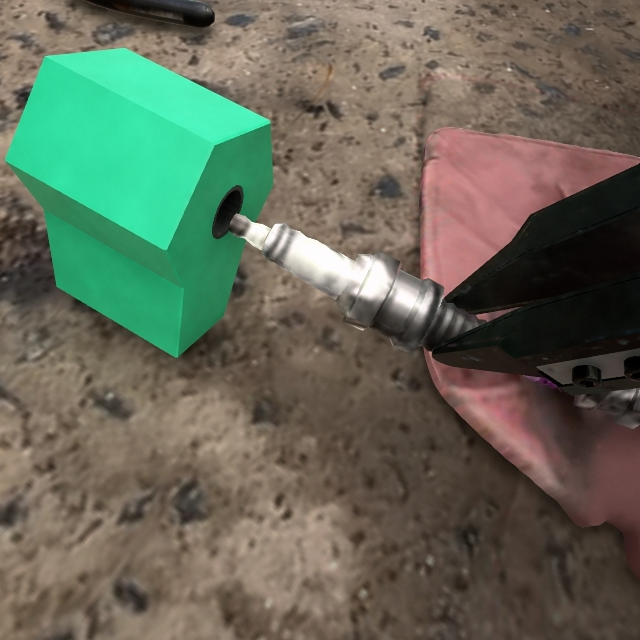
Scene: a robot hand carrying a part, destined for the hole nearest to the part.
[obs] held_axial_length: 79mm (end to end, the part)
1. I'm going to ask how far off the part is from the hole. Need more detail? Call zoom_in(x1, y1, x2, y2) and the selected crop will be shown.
zoom_in(110, 100, 360, 350)
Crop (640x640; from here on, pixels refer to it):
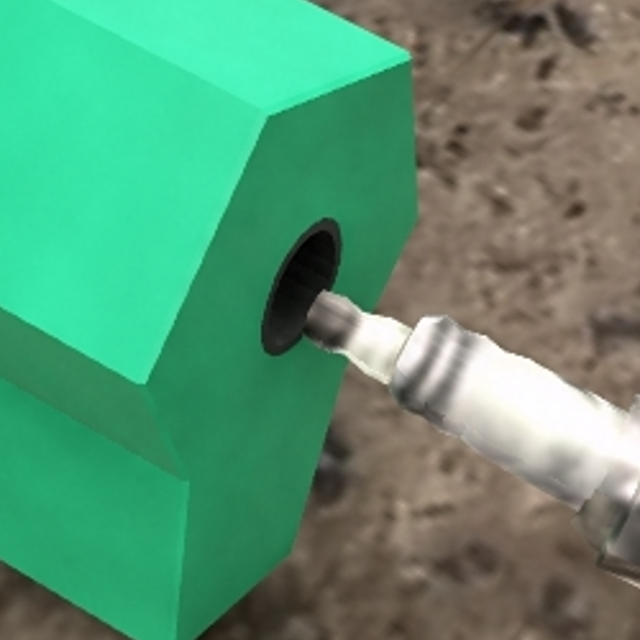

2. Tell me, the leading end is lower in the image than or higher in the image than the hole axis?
lower

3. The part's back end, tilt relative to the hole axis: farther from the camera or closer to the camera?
farther

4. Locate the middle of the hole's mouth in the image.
[302, 288]

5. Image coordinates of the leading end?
[314, 313]

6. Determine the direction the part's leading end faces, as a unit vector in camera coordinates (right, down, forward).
[-0.89, -0.45, -0.03]

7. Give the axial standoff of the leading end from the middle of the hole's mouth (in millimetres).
2.7

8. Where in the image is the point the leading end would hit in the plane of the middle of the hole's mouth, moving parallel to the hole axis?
[292, 301]

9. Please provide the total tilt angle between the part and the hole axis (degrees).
10
